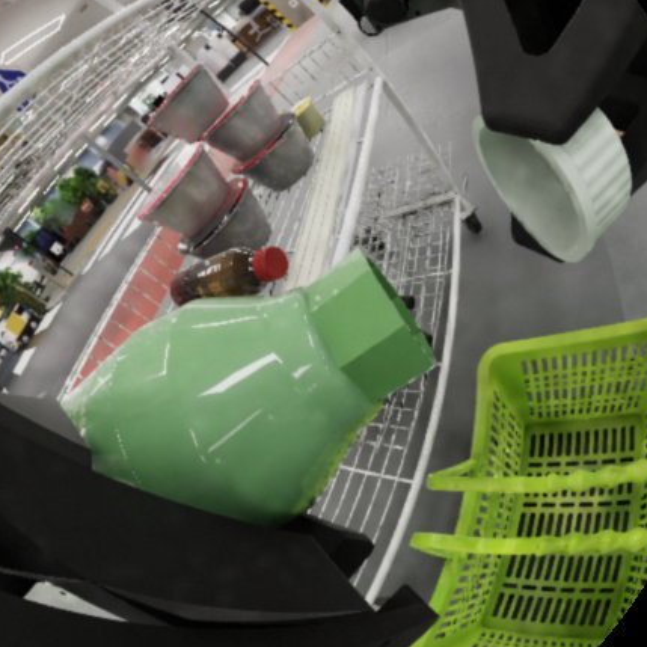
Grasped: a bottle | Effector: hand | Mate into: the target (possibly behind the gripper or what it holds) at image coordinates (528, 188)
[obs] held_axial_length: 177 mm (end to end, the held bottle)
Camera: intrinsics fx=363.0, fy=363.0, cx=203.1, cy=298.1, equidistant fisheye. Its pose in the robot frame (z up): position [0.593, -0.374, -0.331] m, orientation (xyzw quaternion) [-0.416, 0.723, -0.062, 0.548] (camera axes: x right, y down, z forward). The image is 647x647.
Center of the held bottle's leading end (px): (401, 306)
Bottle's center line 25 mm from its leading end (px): (297, 376)
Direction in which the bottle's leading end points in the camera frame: [0.66, -0.58, -0.48]
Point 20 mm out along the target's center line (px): (455, 251)
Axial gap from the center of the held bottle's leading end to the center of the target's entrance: 34 mm
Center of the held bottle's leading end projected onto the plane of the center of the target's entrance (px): (536, 195)

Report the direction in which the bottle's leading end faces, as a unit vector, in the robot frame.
[-0.13, -0.99, 0.01]

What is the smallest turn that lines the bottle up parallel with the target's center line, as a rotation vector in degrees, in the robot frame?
[1, 0, 1]

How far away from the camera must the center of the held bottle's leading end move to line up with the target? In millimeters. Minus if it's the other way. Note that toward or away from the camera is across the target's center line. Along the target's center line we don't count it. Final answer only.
1

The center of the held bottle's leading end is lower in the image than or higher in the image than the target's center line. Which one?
Lower

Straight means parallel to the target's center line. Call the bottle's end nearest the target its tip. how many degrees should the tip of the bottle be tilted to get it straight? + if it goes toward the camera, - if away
-2°

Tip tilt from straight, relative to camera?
2° toward the camera.

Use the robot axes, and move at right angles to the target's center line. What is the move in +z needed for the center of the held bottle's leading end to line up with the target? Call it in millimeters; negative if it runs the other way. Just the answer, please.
1
